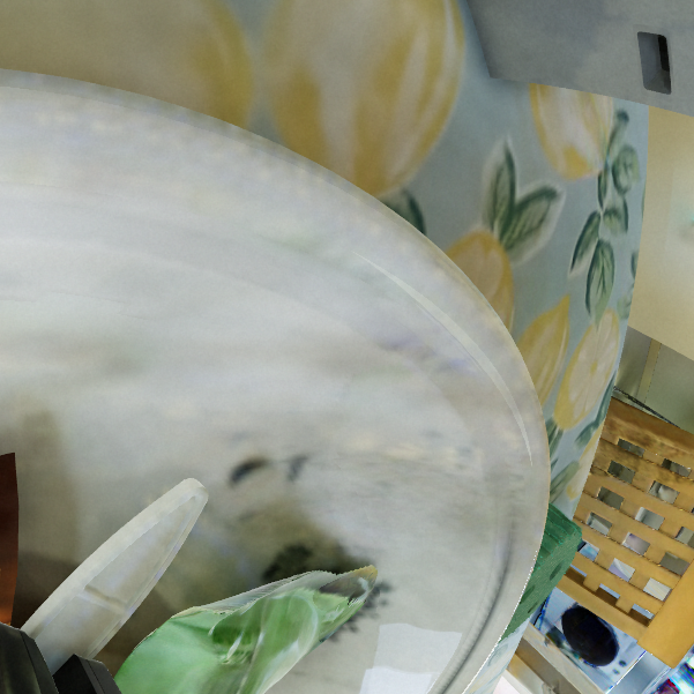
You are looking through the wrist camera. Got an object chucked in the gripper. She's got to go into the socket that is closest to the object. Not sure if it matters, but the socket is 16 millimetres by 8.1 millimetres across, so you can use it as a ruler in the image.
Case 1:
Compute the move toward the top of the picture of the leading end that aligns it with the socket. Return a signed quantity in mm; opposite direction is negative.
-0.3

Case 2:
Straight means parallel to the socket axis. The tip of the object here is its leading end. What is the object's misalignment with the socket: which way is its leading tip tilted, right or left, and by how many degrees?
Left, 8.5 degrees

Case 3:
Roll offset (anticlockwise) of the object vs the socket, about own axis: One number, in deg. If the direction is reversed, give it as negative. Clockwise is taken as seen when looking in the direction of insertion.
4.6

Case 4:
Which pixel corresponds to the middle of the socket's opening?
(655, 63)

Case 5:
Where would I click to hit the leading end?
(201, 484)

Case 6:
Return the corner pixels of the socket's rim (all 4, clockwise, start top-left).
(636, 30), (666, 35), (671, 95), (643, 89)

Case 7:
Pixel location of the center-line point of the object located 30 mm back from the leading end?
(63, 636)

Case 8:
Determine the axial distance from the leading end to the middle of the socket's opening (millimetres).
143.0 mm

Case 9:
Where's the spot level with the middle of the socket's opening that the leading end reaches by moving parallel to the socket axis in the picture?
(655, 62)

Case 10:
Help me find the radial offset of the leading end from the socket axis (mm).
0.3 mm
